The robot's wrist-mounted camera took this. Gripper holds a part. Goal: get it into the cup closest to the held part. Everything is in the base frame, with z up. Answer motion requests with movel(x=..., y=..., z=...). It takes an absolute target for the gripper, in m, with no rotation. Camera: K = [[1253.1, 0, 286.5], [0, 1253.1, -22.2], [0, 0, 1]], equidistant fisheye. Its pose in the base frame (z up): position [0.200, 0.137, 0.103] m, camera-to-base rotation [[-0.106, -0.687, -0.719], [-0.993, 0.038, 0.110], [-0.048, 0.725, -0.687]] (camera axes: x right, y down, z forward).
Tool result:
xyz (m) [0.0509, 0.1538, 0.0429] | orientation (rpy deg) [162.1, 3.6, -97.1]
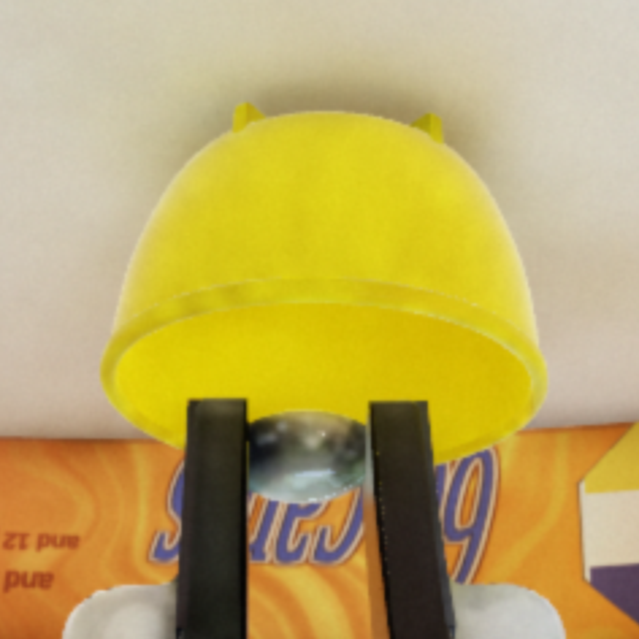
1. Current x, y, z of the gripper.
[0.0509, 0.1538, 0.0429]
